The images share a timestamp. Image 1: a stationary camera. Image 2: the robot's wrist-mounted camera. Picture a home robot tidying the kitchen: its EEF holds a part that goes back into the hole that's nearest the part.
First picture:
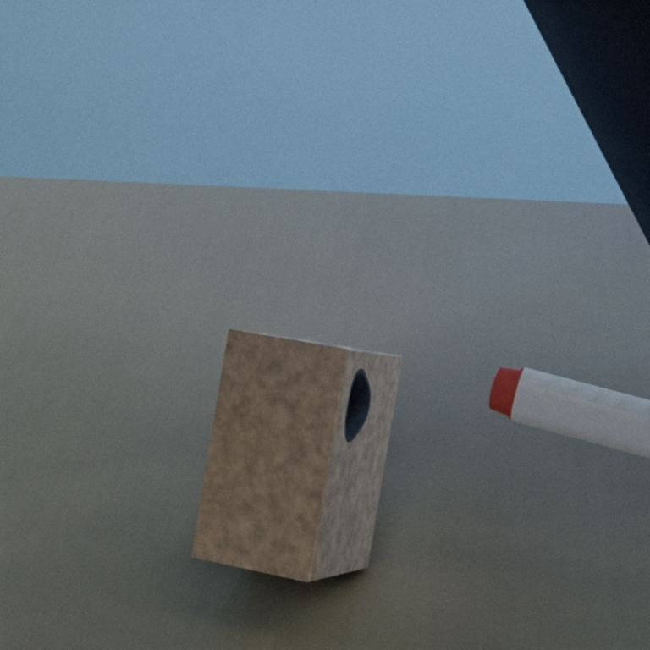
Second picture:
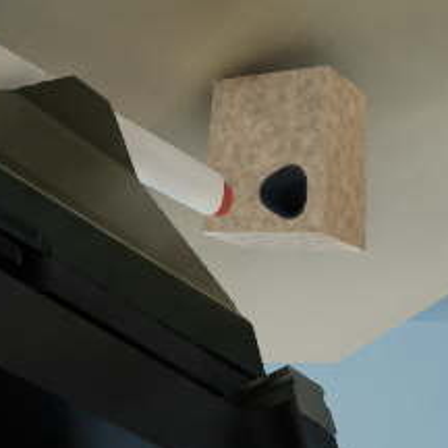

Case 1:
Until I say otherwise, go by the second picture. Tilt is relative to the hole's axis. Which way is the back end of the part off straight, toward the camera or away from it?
Away from the camera, by 4°.

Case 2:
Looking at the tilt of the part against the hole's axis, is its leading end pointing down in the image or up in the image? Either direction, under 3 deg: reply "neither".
Down

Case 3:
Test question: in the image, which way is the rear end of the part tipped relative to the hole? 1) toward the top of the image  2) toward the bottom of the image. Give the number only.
1
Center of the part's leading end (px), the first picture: x=494, y=387
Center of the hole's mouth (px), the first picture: x=357, y=405
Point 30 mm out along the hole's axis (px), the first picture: x=482, y=428
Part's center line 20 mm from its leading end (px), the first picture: x=578, y=410
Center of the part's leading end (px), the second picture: x=219, y=200
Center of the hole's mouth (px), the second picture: x=284, y=191
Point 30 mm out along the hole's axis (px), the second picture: x=233, y=167
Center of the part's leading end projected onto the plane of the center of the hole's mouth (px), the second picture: x=272, y=222
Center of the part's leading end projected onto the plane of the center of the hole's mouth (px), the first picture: x=369, y=365

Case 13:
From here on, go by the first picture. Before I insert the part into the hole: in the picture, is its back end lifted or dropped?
Dropped

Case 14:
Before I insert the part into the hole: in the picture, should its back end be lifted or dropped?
Lifted

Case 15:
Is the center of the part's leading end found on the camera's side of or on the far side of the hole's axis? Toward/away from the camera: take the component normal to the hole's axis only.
Far side

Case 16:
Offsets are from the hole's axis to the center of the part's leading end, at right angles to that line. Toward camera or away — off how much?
3.4 mm away from the camera.
